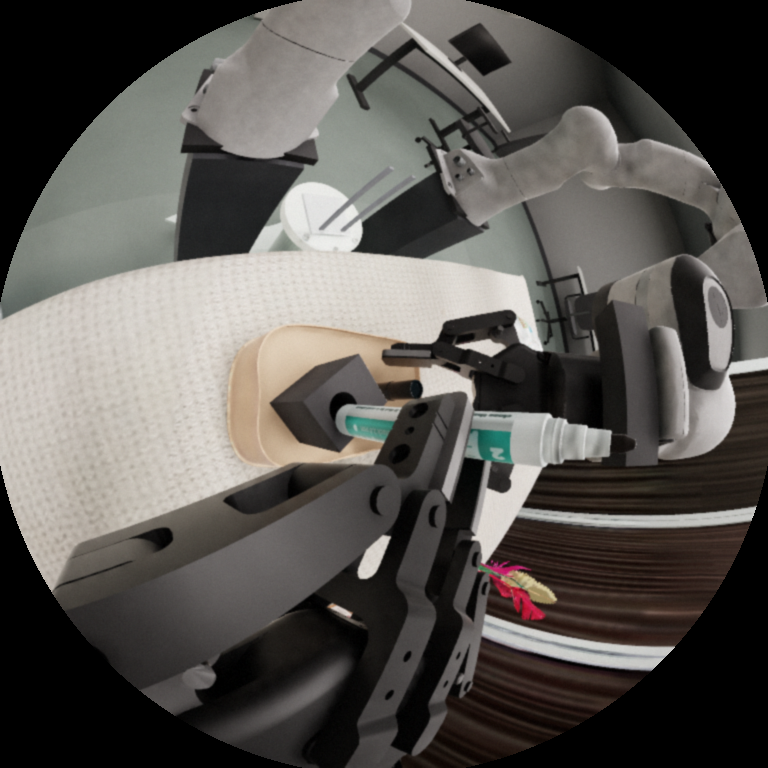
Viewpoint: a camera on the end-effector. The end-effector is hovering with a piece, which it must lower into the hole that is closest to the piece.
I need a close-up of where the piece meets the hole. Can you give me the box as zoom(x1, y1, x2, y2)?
zoom(300, 360, 400, 460)
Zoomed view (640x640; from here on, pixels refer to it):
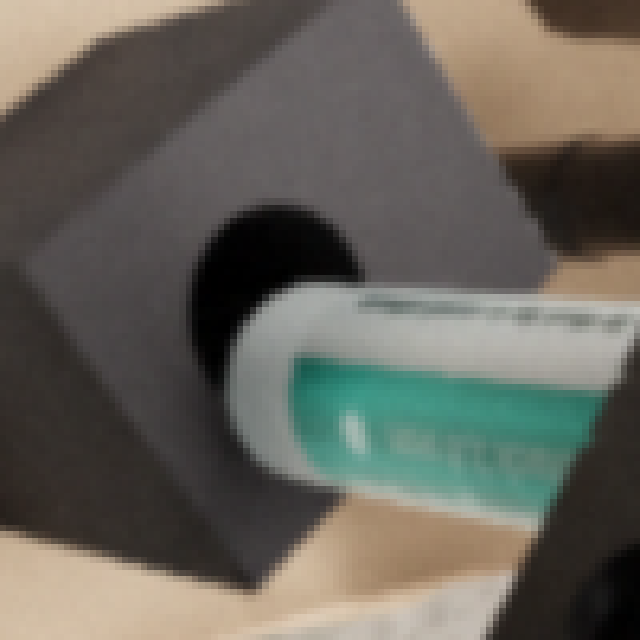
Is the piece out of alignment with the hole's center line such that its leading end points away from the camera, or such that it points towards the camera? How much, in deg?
Away, 1 degree
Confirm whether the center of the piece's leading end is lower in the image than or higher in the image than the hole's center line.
Lower
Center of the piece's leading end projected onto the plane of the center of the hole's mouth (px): (304, 381)
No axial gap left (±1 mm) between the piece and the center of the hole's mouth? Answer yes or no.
Yes
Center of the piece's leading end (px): (308, 381)
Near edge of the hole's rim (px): (188, 308)
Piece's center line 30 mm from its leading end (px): (543, 413)
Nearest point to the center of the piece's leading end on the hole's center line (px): (286, 312)
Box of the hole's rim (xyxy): [188, 205, 368, 419]
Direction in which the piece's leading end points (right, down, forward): [-0.66, 0.03, 0.75]
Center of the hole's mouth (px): (281, 312)
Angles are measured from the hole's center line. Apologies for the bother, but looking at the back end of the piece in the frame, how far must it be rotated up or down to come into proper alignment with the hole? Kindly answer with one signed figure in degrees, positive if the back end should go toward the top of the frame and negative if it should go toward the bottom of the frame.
+3°
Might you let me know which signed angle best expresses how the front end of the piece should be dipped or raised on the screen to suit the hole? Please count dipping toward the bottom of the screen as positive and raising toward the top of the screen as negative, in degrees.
+3°
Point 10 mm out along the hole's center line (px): (350, 311)
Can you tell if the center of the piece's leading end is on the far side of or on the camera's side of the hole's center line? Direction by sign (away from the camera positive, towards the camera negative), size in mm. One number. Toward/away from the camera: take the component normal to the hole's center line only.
2.4
